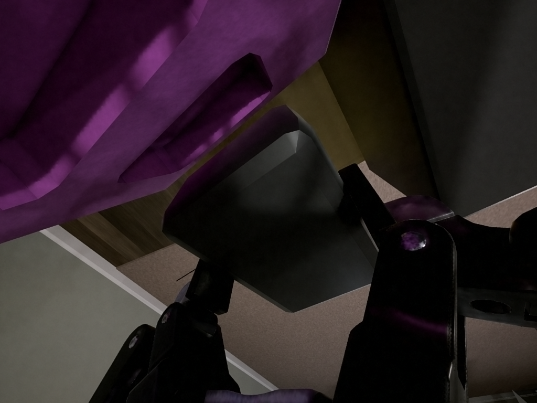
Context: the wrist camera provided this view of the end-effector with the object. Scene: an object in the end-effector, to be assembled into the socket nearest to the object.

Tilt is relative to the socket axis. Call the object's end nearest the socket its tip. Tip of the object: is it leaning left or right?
Left.
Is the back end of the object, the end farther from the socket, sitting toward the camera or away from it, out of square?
Away from it
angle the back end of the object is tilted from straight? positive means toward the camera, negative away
-20°
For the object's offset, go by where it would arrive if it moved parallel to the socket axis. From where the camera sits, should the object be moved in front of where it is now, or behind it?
behind
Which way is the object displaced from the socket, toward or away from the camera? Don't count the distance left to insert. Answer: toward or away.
toward
